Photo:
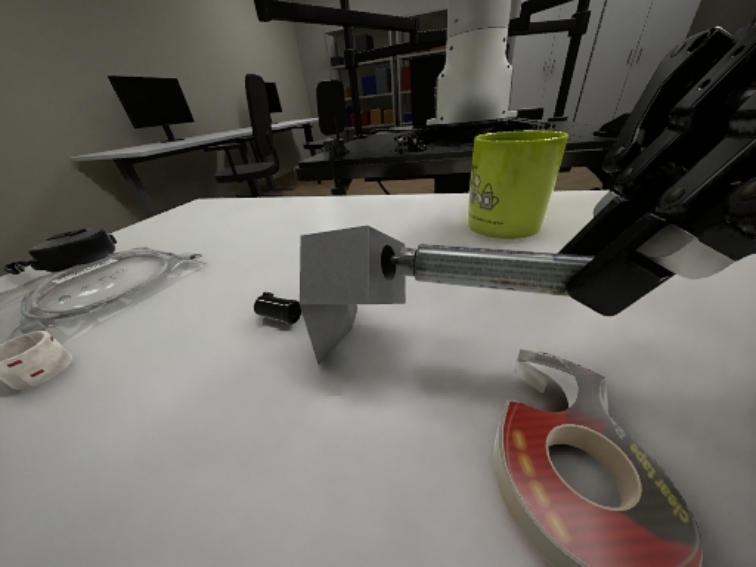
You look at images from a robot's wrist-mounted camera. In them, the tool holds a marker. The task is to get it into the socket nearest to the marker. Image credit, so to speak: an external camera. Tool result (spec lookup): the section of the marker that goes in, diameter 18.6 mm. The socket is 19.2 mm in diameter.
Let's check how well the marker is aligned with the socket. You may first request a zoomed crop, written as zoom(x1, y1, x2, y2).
zoom(290, 130, 510, 350)
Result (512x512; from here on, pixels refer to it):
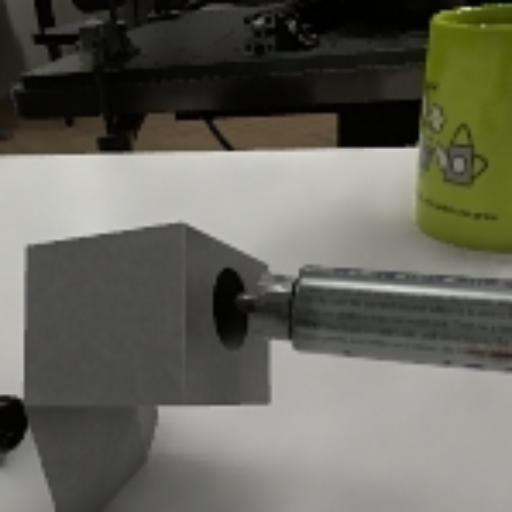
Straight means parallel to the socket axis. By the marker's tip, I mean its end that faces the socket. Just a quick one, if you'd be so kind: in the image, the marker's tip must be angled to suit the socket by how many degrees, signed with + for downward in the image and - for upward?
+9°
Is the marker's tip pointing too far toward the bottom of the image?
No
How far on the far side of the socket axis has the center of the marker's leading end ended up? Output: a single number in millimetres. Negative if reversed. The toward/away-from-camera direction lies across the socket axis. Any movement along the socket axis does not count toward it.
-4.8
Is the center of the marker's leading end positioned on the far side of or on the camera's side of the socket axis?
Camera's side
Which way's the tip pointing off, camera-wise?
Toward the camera.
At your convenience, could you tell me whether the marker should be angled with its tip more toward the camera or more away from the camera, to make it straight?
Away
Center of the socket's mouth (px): (231, 309)
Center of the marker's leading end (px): (235, 301)
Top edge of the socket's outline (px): (228, 267)
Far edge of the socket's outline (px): (248, 308)
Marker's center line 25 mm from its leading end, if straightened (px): (348, 292)
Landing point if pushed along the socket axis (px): (222, 302)
